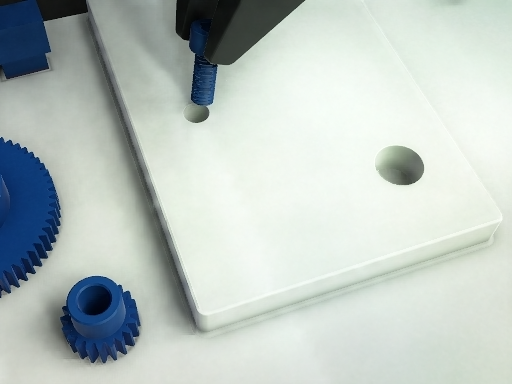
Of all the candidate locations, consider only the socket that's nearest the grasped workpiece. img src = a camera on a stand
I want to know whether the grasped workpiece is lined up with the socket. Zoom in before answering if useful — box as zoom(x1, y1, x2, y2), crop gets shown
zoom(150, 60, 250, 160)
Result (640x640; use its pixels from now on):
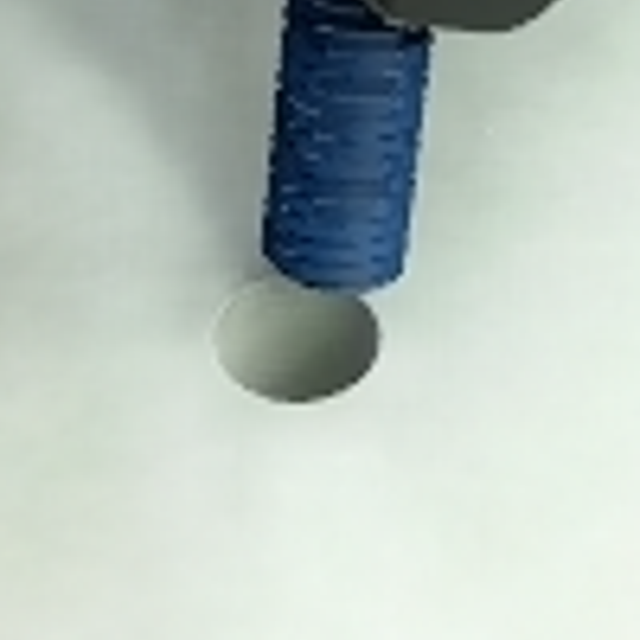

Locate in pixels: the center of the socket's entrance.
[296, 337]

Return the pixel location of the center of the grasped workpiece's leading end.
[332, 257]

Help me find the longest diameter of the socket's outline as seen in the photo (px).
164

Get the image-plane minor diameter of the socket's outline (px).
125

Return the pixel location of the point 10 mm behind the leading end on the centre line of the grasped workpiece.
[350, 99]

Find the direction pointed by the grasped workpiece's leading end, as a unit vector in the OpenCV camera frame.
[-0.14, 0.77, 0.62]

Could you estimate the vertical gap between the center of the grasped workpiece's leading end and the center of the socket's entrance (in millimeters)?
2.5

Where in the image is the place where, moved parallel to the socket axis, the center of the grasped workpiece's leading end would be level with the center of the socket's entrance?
[333, 286]

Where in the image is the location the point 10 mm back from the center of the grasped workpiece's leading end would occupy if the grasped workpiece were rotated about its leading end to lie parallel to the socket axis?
[329, 132]

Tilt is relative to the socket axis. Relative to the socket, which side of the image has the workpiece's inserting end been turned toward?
Left

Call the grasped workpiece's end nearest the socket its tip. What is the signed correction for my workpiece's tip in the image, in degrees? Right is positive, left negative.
6.7°

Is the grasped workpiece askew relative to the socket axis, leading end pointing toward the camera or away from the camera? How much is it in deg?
16.4 degrees toward

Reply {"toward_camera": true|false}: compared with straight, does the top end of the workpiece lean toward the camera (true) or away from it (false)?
{"toward_camera": false}

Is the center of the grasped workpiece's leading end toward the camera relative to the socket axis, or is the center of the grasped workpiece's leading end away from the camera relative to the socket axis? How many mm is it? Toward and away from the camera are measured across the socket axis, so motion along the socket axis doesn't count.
3.6 mm away

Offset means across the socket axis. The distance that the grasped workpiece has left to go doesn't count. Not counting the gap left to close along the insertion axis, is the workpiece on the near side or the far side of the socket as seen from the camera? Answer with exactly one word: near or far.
far
